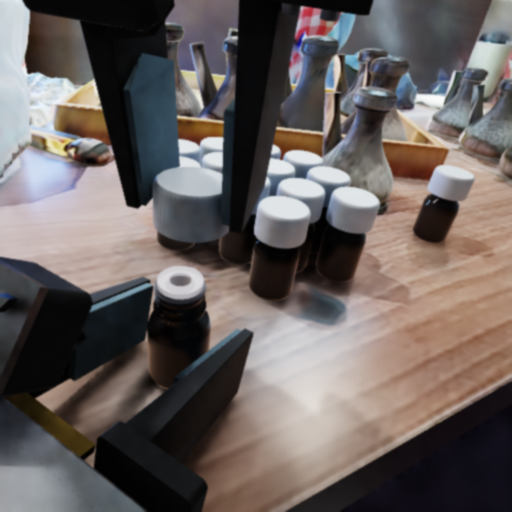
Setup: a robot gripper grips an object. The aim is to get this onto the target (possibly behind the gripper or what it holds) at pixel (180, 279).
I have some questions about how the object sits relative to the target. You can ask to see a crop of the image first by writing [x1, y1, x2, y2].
[110, 170, 270, 330]
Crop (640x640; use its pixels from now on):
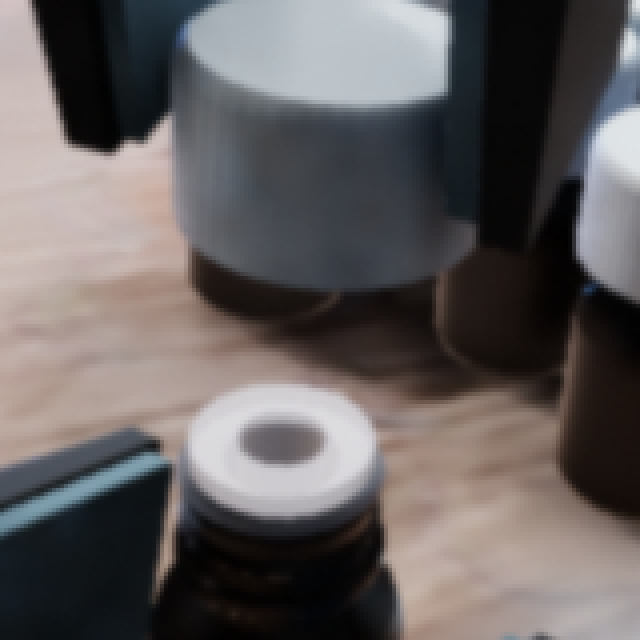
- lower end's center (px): [330, 210]
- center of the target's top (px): [282, 437]
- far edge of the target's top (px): [285, 382]
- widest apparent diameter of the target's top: 187 px
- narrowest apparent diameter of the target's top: 113 px
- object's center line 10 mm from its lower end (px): [335, 108]
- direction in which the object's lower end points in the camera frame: [-0.13, 0.83, 0.54]
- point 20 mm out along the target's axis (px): [287, 250]
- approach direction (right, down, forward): [-0.12, 0.82, 0.55]
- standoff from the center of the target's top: 1.97 cm
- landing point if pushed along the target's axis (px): [323, 390]
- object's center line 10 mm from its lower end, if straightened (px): [334, 108]
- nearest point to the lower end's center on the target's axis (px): [286, 253]

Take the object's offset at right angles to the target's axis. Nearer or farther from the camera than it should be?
farther

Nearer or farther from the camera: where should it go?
nearer

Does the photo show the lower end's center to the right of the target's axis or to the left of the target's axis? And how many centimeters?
0.36 cm right

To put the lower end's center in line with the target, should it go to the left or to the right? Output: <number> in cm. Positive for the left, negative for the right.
0.36
